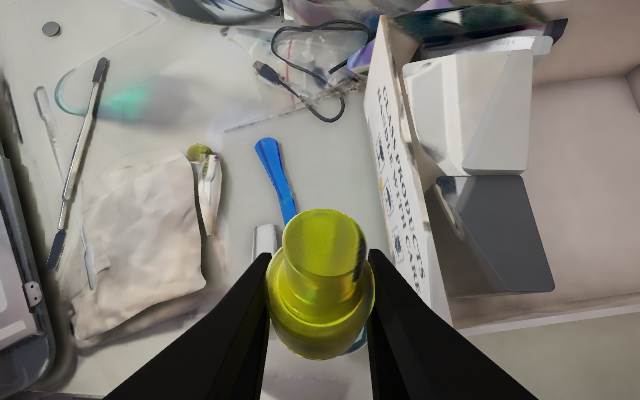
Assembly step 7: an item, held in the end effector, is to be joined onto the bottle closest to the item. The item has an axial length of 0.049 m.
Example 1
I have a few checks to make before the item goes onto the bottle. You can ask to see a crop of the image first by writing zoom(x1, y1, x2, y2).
zoom(190, 140, 450, 400)
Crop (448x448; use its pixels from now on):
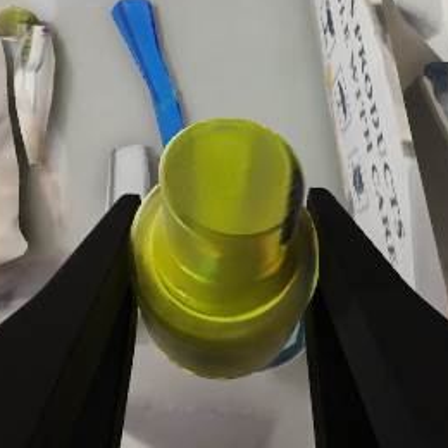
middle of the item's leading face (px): (219, 292)
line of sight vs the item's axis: 15.3 degrees

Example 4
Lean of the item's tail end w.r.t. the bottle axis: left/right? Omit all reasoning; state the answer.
right
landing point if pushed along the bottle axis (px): (218, 293)
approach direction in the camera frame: [-0.01, 0.28, 0.96]

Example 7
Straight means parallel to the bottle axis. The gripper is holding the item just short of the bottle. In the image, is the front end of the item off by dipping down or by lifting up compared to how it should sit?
down

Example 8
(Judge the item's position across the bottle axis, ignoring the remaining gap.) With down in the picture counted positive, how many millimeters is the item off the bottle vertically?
-3.6 mm

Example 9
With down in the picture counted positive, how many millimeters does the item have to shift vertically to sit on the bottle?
3.6 mm

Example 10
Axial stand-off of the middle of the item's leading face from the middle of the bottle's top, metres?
Hard to tell when looking along the axis: probably 0.0230 to 0.0390 m. A look from the side would settle it.
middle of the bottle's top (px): (256, 311)
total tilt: 15.2 degrees
